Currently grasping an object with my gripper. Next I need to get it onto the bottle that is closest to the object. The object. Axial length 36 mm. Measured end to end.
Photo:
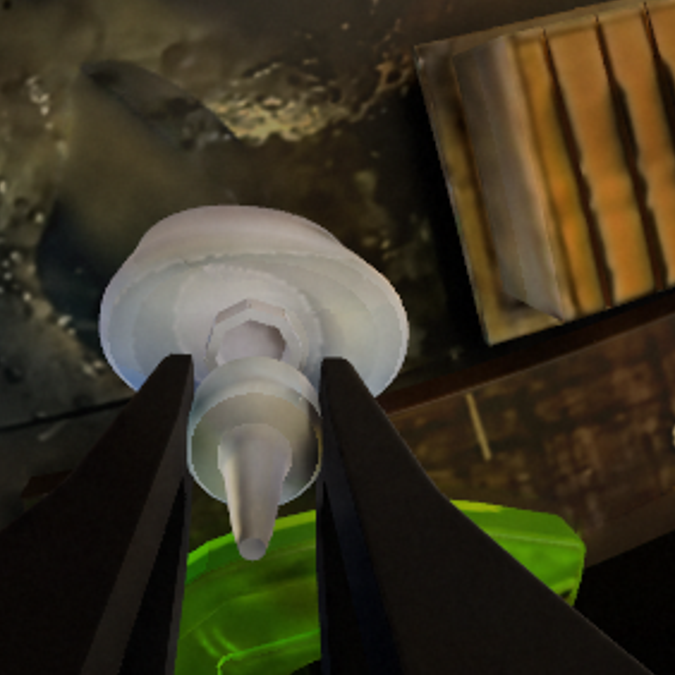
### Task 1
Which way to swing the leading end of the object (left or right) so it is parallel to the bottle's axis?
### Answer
left
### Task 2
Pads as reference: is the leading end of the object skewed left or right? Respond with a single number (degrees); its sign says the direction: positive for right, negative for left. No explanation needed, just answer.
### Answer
0
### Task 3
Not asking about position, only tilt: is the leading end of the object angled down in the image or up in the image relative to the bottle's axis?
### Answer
up
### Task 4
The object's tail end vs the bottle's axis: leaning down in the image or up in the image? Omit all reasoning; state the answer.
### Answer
down
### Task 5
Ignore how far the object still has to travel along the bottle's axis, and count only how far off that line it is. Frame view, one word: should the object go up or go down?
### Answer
up
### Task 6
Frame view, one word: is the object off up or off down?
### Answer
down
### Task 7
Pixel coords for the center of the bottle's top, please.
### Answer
(253, 356)
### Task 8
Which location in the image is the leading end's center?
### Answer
(255, 418)
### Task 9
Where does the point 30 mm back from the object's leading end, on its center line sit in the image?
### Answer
(252, 523)
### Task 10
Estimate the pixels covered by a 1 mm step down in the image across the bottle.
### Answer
7.7
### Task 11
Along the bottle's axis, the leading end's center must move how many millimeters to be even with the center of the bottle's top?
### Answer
Can't tell exactly from nearly end-on: roughly 0 to 8 mm. A side view would settle it.
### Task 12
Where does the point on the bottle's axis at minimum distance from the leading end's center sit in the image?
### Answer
(254, 360)
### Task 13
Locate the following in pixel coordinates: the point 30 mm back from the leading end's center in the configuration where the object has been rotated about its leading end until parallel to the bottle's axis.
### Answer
(264, 509)
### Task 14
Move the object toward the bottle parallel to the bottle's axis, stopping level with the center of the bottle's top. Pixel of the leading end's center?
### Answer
(255, 413)
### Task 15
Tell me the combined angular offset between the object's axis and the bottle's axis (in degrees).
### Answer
4°
